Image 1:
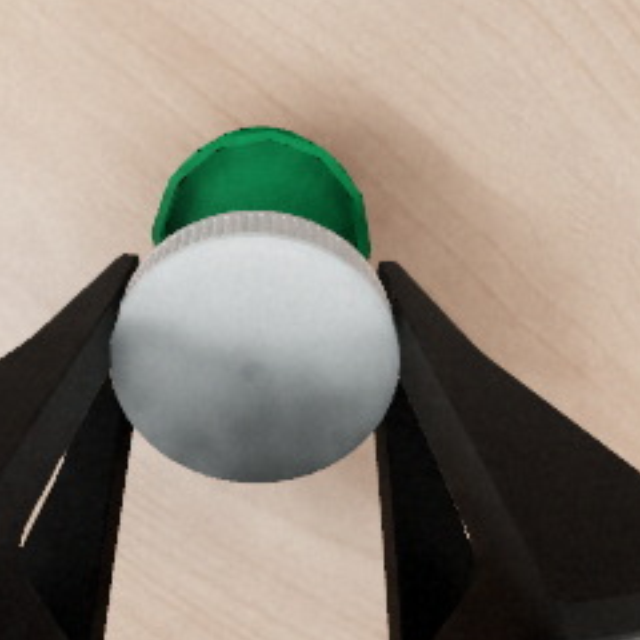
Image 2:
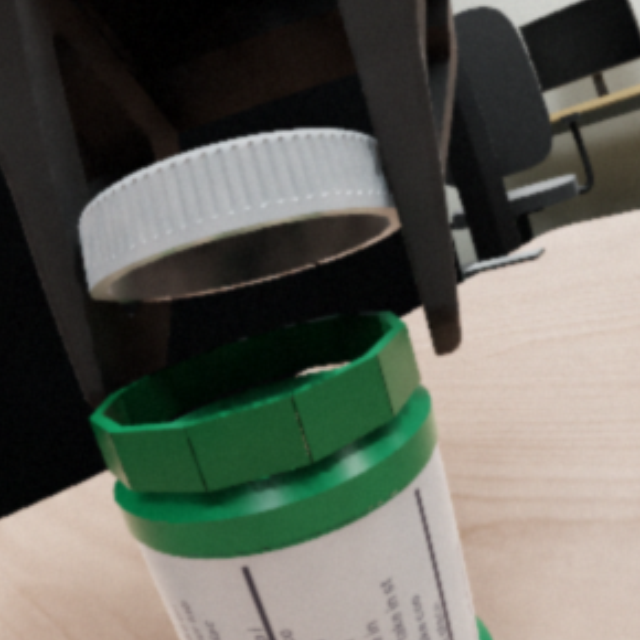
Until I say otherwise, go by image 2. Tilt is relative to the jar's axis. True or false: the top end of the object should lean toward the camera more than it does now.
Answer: True

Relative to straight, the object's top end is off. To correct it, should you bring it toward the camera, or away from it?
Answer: toward

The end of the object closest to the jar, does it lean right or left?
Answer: It leans left.

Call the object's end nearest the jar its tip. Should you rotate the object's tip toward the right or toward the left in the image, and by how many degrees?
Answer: Toward the right, 4°

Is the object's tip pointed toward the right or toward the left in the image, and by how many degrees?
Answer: Toward the left, 4°

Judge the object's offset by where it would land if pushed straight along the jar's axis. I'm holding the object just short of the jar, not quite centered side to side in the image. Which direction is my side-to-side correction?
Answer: Leftward.

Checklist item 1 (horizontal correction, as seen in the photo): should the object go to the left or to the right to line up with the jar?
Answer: Left

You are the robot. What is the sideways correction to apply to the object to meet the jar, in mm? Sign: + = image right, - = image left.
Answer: -4.1 mm

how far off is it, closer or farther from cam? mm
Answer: farther, 12.8 mm
